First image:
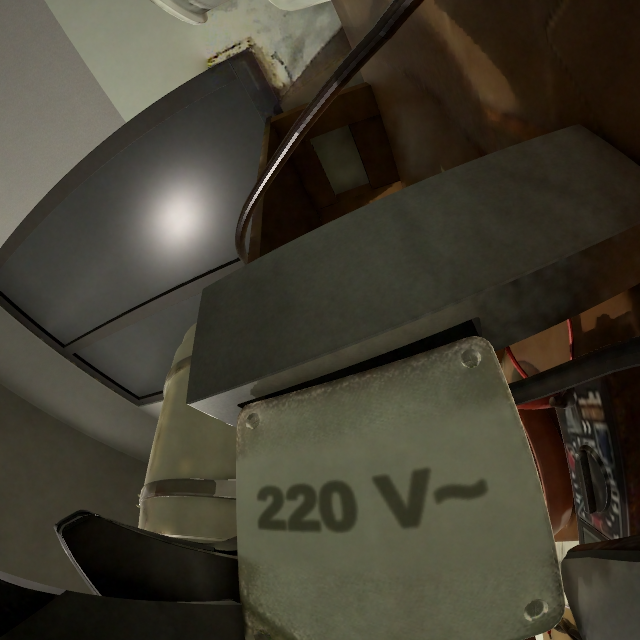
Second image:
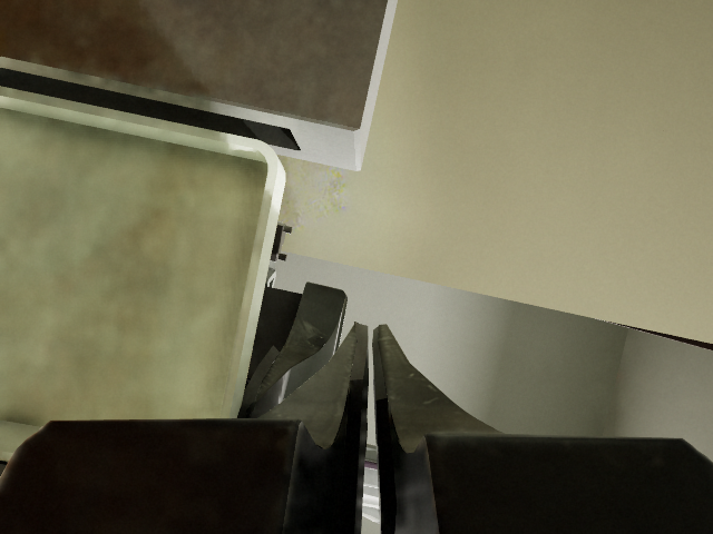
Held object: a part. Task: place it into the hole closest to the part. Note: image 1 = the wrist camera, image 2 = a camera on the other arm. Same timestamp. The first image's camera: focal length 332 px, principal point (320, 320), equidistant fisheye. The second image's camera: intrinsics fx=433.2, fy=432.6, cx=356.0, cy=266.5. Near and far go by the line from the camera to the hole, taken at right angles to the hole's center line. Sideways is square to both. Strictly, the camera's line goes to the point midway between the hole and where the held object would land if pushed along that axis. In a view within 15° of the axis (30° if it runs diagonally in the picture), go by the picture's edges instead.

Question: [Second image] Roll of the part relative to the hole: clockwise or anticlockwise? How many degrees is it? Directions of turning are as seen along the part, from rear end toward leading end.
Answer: 3 degrees clockwise
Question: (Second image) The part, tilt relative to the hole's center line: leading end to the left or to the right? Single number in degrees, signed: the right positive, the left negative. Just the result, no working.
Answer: -1
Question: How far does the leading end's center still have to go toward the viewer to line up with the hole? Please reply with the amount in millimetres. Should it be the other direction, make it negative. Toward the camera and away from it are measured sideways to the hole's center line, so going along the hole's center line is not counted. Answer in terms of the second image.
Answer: 2.4
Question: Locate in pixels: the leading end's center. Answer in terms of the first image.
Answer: (358, 383)
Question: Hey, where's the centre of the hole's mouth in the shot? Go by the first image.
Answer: (356, 379)
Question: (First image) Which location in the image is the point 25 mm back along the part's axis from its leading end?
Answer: (371, 463)
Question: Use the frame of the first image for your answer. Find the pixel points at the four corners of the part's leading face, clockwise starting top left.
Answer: (240, 404), (479, 330), (480, 356), (264, 419)
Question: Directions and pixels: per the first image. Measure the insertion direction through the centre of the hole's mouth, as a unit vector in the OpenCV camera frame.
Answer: [-0.10, -0.77, 0.63]
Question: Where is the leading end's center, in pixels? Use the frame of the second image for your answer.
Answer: (117, 118)
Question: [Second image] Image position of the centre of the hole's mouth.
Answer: (119, 103)
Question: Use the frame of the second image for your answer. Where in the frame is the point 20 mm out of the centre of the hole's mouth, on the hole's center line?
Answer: (101, 189)
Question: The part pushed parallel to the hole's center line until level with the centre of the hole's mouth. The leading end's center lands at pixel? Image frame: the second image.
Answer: (119, 105)
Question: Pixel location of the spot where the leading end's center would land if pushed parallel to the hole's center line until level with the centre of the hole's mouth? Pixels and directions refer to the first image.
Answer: (357, 375)
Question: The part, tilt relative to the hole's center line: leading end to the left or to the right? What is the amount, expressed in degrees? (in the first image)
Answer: 1 degree right
